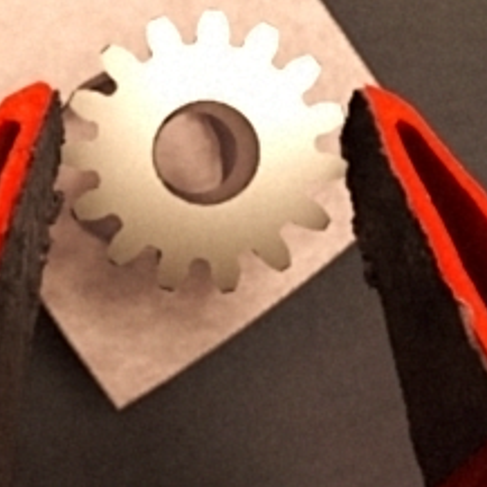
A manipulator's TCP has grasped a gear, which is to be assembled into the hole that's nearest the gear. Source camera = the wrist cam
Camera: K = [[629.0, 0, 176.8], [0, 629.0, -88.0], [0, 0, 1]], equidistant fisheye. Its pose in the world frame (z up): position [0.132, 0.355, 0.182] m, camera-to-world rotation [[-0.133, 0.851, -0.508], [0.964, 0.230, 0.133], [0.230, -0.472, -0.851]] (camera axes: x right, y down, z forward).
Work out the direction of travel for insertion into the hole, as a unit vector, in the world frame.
[0.00, 0.00, -1.00]

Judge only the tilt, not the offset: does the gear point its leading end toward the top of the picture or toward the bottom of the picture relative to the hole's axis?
up

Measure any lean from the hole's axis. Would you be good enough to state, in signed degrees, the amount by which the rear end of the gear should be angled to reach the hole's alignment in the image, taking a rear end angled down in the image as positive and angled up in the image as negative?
-7°

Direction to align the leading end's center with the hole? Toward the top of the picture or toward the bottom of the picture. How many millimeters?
3.0 mm up

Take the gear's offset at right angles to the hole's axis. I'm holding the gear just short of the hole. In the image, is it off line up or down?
down

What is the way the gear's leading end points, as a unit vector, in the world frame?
[-0.15, 0.18, -0.97]

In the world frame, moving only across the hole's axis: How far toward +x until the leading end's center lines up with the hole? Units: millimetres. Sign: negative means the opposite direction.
-2.6
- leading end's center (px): (195, 152)
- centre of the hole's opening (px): (147, 155)
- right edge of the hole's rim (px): (241, 157)
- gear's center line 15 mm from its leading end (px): (201, 152)
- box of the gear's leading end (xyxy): [80, 40, 309, 264]
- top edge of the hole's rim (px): (148, 62)
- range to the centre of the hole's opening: 14.8 cm
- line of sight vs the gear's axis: 3°
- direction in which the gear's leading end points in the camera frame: [-0.03, 0.37, 0.93]
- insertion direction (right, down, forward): [-0.23, 0.47, 0.85]

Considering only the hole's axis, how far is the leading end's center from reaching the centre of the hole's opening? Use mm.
Can't tell exactly when looking along the axis: probably 30 to 46 mm. A look from the side would help.
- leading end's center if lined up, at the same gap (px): (180, 135)
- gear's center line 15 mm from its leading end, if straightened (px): (220, 140)
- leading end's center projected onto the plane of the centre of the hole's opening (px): (159, 168)
